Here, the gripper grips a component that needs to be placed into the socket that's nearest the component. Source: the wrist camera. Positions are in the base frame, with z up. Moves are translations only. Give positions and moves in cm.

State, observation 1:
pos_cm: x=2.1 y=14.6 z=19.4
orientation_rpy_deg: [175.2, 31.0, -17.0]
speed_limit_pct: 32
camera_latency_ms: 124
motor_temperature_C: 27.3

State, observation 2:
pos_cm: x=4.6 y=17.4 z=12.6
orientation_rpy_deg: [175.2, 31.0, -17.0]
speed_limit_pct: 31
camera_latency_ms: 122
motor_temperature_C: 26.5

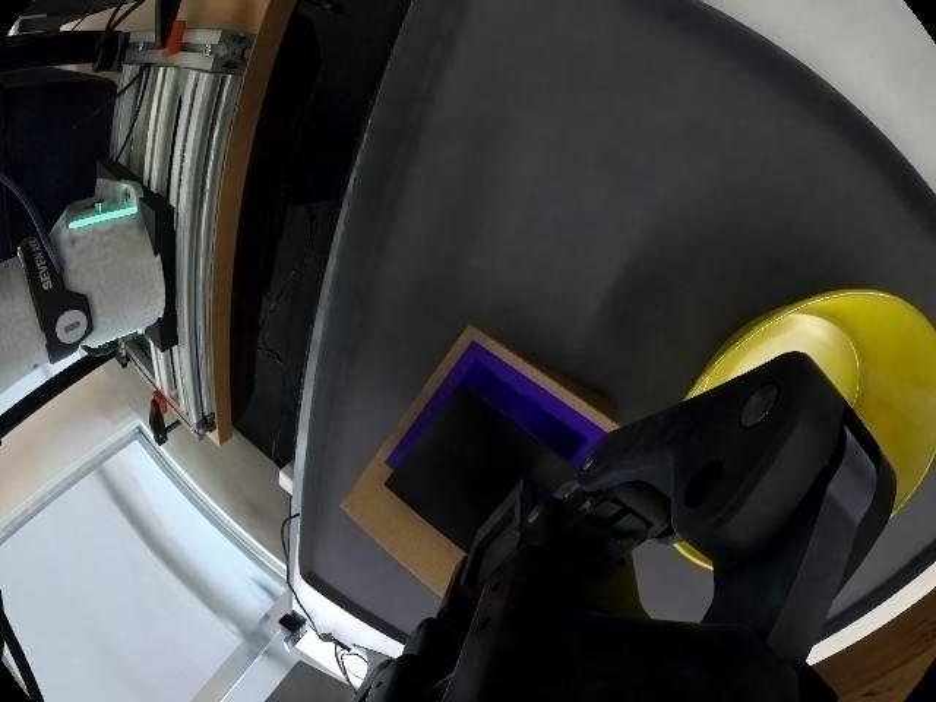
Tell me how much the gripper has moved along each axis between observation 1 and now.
x=2.5 y=2.8 z=-6.8

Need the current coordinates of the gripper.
x=4.6 y=17.4 z=12.6
